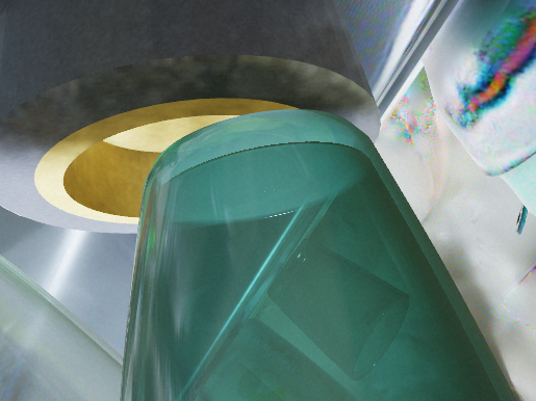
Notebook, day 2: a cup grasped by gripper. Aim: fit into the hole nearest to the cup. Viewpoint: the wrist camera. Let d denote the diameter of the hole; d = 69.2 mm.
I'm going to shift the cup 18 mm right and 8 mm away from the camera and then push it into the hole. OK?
Not yet. That move goes the wrong way. Move the cup 18 mm left and 8 mm away from the camera. Then push it straight in.
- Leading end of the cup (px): (255, 162)
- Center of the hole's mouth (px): (193, 179)
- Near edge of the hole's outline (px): (171, 119)
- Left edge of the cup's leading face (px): (151, 180)
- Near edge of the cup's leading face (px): (257, 110)
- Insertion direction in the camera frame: [-0.17, -0.89, 0.42]
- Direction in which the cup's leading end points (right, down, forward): [-0.17, -0.90, 0.41]
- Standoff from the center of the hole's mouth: 1 mm
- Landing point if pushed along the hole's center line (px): (254, 158)
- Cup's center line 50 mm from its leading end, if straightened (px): (299, 368)
